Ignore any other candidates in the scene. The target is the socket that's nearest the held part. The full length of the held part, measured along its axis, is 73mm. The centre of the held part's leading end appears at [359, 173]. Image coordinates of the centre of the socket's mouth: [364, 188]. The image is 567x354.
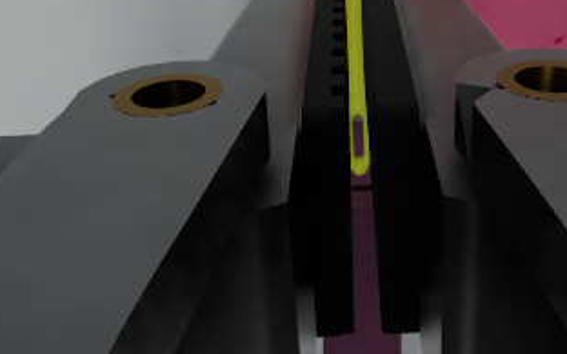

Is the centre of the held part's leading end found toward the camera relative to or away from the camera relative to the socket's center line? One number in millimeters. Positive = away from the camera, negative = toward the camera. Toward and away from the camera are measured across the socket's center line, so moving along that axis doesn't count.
-6
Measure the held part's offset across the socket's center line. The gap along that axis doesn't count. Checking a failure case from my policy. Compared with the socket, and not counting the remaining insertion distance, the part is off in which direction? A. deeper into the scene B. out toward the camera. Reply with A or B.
B
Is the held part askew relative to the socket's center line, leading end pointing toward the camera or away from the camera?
away
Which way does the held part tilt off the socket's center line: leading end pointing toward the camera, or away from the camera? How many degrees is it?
away, 16°
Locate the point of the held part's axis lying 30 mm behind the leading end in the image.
[353, 9]
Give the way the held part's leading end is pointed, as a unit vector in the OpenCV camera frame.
[0.03, 0.88, 0.48]
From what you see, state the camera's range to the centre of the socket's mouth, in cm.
13.4 cm
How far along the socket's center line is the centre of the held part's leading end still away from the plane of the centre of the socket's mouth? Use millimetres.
5 mm
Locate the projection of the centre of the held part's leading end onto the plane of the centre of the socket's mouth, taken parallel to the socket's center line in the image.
[360, 200]
